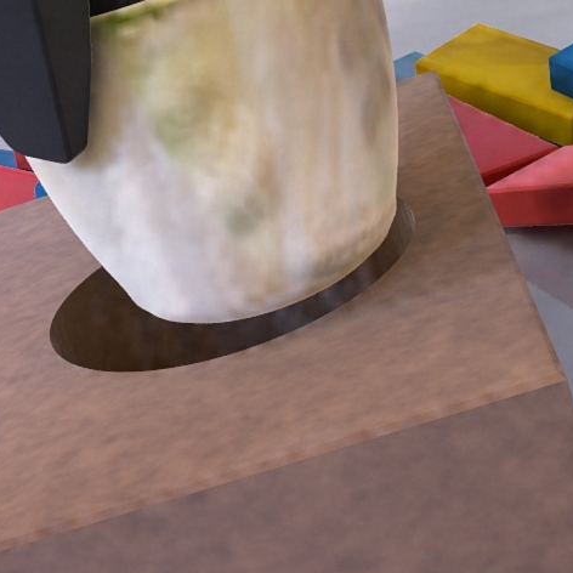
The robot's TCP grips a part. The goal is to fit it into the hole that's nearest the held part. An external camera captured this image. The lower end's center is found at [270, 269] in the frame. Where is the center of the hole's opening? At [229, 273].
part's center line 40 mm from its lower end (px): [179, 18]
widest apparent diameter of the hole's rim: 384 px
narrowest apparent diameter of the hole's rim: 141 px
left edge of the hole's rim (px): [49, 337]
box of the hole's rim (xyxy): [50, 186, 414, 372]
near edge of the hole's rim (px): [253, 346]
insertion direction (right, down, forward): [0.32, 0.86, 0.39]
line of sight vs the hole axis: 68°
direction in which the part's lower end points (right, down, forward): [0.33, 0.86, 0.38]
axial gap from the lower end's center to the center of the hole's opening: 2 mm
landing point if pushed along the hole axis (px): [274, 280]
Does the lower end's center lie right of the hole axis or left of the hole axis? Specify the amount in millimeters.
right, 6 mm
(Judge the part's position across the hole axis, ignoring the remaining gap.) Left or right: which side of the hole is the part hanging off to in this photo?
right
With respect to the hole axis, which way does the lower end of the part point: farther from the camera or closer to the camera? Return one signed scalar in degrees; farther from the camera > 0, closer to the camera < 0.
-1
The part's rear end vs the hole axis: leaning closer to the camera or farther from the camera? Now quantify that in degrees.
farther, 1°
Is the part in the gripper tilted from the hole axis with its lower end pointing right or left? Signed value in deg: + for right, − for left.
1
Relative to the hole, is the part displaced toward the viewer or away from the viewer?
Toward the viewer
